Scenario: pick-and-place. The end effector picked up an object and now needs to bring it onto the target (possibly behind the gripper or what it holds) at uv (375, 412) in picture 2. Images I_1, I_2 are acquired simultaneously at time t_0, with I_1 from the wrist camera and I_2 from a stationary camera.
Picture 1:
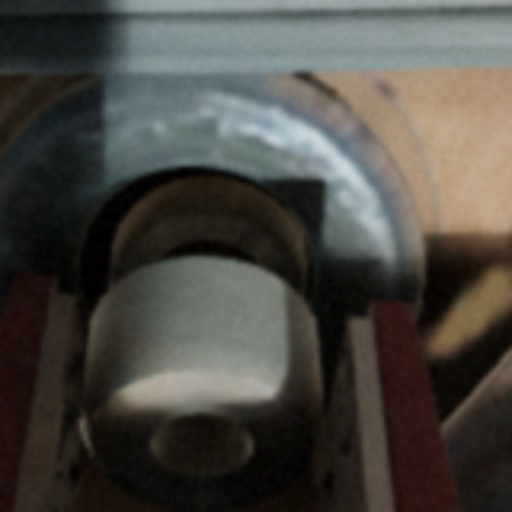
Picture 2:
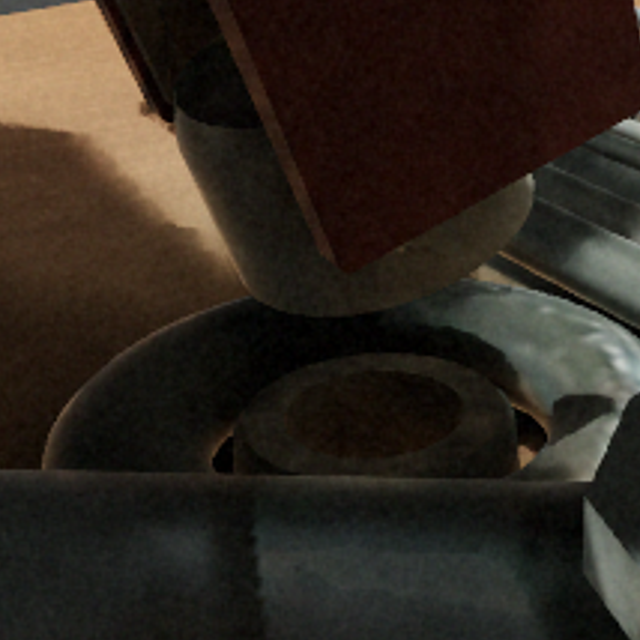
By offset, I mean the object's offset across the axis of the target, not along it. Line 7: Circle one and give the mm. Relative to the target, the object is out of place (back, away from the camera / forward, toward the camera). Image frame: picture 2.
Back, away from the camera, 1.2 mm

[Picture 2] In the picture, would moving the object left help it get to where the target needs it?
Yes

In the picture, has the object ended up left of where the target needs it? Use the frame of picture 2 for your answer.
No

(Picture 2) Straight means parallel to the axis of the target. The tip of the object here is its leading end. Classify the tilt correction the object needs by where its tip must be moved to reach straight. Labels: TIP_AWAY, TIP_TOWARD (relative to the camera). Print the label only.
TIP_TOWARD

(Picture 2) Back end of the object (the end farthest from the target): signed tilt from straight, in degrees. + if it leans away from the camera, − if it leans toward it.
-8°

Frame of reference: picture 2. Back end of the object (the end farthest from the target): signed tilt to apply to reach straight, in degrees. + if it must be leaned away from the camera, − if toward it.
8°

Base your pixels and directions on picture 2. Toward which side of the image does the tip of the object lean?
Right

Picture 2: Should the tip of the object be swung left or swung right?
It should be swung left.
